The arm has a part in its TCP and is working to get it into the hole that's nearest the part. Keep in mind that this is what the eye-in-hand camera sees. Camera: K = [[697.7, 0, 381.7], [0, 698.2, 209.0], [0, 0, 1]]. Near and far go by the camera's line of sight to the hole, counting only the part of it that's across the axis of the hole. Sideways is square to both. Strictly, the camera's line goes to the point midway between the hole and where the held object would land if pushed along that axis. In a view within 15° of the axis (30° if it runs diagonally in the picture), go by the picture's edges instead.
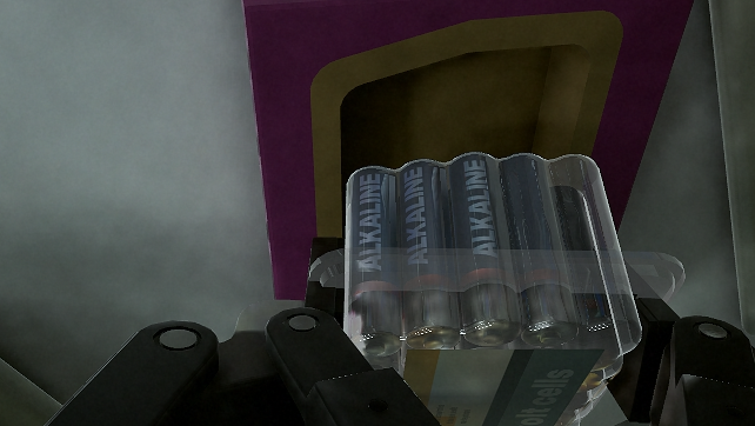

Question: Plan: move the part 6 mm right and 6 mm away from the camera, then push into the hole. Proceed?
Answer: No. That move goes the wrong way. Swing the part's back end 15° right and 6° toward the camera, pivoting on its leading end. Shift the part 6 mm right and 6 mm toward the camera. Then push it straight in.
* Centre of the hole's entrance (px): (457, 177)
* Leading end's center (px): (457, 237)
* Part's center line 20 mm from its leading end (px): (463, 308)
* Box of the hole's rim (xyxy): [340, 45, 587, 285]
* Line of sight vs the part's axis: 55°
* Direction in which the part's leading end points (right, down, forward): [-0.01, -0.79, 0.61]
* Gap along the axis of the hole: 13 mm
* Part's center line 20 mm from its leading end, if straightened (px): (483, 296)
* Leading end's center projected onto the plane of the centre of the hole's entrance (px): (442, 204)
